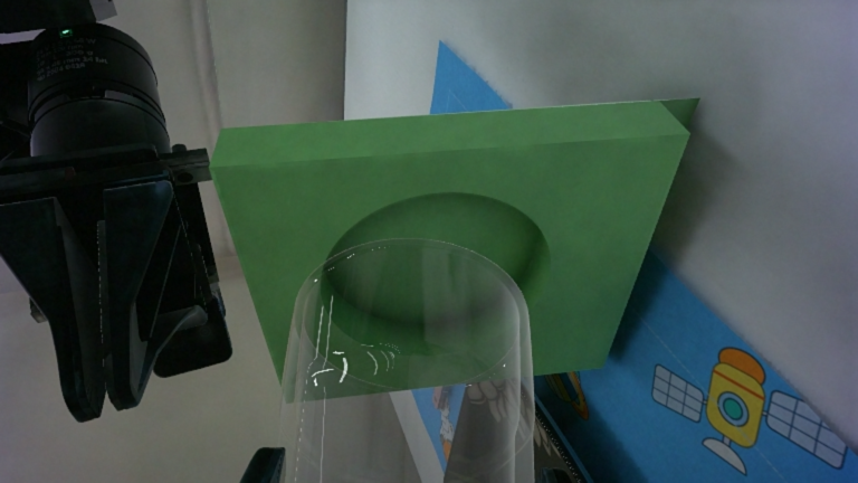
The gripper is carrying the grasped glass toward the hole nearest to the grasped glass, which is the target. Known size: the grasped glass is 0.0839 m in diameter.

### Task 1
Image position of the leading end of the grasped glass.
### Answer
(411, 324)

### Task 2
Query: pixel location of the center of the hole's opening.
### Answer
(437, 285)

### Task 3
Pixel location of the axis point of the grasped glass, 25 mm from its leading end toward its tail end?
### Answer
(408, 383)

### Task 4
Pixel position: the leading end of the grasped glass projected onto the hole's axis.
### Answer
(441, 307)

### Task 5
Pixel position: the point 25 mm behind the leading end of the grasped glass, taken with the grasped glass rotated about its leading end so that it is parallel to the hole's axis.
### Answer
(419, 384)

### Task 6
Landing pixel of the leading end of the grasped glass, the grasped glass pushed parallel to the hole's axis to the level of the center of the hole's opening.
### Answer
(408, 302)

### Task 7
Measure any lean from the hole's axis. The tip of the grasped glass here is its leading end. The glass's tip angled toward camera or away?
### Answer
away

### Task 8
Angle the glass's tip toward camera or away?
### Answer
toward

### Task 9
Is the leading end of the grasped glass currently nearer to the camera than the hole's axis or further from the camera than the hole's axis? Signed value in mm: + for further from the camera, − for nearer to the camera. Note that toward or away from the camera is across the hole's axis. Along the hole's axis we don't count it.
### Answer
+6.7

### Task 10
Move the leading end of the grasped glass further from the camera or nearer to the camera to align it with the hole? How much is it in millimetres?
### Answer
6.7 mm nearer

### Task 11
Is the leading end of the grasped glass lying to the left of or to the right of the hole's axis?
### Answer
left

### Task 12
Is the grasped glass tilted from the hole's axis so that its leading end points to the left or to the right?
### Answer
right
